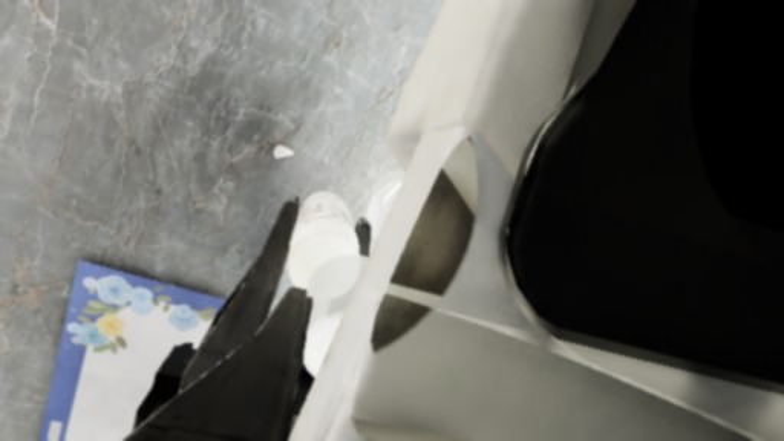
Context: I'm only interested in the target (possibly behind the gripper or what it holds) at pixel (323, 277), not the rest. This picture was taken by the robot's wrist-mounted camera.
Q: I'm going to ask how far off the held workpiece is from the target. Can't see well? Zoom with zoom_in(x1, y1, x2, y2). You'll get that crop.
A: zoom_in(270, 200, 440, 370)
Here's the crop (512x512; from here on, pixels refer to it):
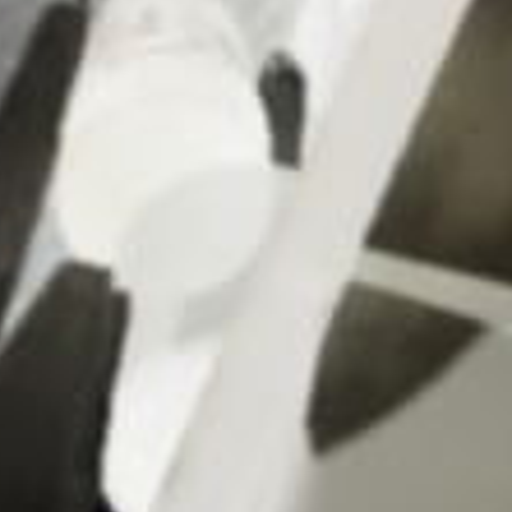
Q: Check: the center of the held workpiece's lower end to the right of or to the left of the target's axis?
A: Right
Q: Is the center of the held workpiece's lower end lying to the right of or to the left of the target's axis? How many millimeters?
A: 7.9 mm right
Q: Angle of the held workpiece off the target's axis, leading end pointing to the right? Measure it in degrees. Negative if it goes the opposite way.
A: 0
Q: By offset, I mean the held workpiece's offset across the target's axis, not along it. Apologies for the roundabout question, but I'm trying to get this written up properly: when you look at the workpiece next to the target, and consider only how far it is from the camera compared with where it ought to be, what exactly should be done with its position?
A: Move it closer to the camera
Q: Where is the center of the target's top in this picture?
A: [164, 231]
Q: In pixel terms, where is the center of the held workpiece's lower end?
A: [240, 270]
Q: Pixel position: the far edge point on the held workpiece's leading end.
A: [235, 374]
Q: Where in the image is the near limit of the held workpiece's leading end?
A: [246, 160]
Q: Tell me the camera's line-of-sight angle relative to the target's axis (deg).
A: 28
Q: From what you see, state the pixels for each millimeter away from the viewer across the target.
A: 8.6
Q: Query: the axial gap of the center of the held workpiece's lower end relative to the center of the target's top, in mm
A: 5.8
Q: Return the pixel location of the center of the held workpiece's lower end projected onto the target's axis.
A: [161, 259]
